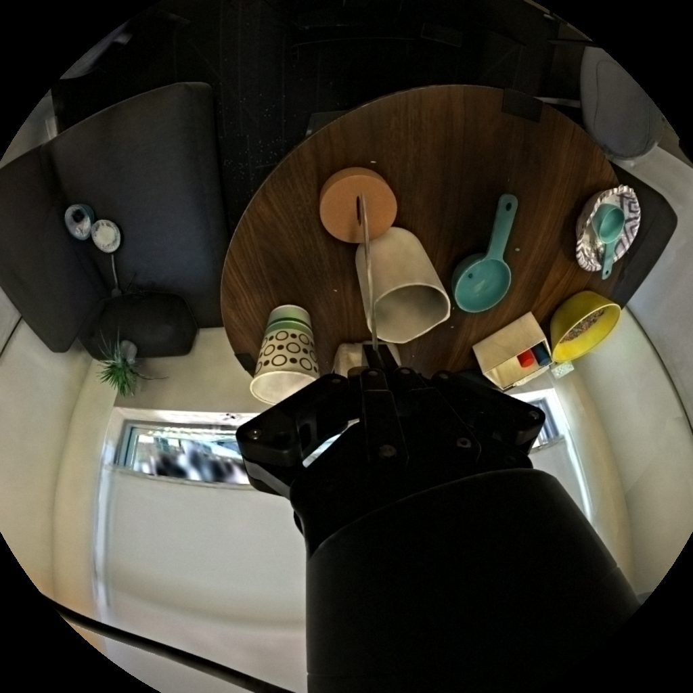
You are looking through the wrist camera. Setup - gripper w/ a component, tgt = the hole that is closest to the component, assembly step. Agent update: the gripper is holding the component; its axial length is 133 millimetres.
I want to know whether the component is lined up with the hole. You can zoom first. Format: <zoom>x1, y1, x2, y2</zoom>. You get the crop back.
<zoom>290, 100, 530, 340</zoom>
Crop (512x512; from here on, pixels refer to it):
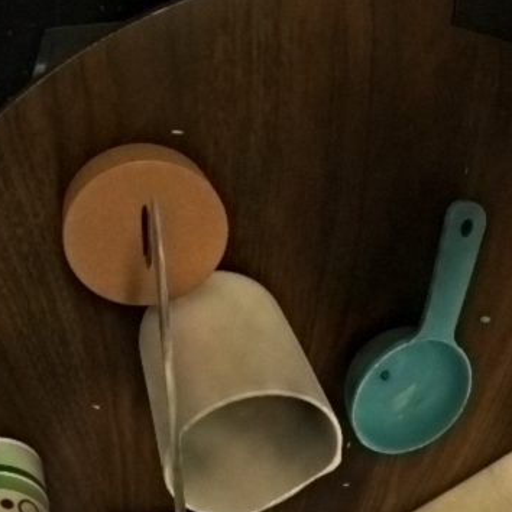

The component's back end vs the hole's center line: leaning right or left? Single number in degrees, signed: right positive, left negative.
-9

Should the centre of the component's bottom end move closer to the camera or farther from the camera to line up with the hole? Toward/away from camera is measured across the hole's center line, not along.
Farther

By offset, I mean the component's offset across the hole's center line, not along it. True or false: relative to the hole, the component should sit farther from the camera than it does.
True

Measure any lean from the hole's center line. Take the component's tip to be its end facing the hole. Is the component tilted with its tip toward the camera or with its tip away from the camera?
It's tilted 23° with its tip toward the camera.
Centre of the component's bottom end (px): x=154, y=223
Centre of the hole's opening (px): x=146, y=237
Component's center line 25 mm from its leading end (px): x=160, y=277
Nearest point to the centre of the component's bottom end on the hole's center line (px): x=158, y=276
